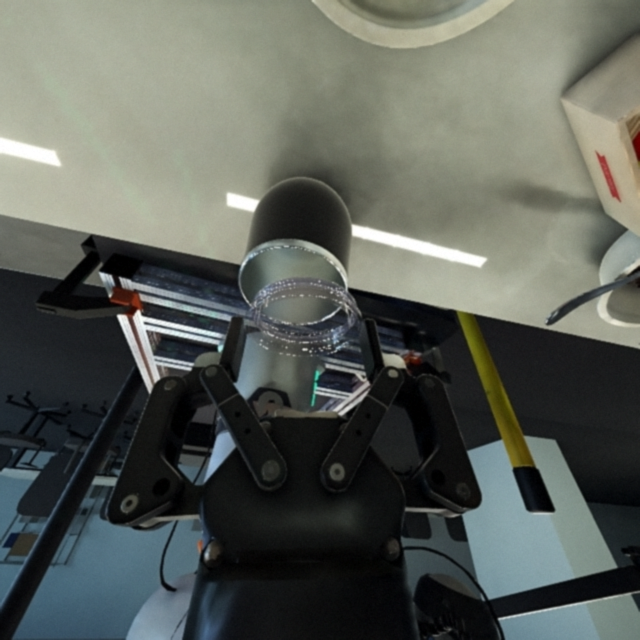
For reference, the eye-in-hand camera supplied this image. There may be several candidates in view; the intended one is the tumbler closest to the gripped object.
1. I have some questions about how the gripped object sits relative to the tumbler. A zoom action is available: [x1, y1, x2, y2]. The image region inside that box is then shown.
[200, 180, 440, 420]
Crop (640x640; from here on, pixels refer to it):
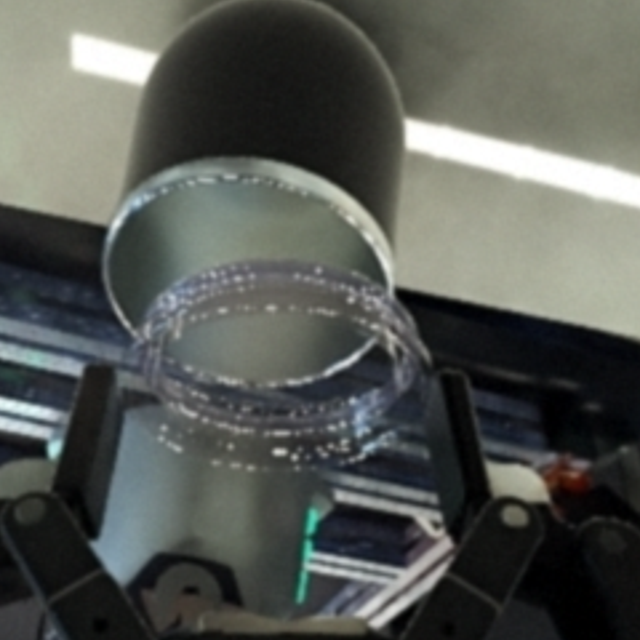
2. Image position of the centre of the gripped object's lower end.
x=279, y=347
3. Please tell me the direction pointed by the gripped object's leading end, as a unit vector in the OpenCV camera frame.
[-0.01, -0.83, 0.56]
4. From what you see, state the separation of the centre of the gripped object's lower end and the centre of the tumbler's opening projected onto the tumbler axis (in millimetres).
14 mm
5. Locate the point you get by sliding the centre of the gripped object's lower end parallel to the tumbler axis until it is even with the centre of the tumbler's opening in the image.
x=283, y=309
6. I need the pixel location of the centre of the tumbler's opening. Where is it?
x=248, y=297
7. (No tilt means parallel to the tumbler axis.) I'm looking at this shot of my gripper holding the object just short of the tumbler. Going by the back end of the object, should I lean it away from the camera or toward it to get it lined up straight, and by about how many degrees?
Toward the camera, 4.8°
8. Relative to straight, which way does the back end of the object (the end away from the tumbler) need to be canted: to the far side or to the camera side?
Camera side
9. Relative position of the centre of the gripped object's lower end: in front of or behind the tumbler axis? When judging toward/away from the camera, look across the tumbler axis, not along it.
behind
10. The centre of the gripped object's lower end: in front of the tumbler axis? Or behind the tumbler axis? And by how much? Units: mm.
behind, 3 mm
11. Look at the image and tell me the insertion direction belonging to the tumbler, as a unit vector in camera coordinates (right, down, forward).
[0.05, -0.77, 0.63]
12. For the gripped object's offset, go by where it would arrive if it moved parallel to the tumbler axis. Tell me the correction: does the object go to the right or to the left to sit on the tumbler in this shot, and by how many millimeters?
To the left, 10 millimeters
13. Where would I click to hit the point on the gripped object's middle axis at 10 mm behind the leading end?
x=278, y=378
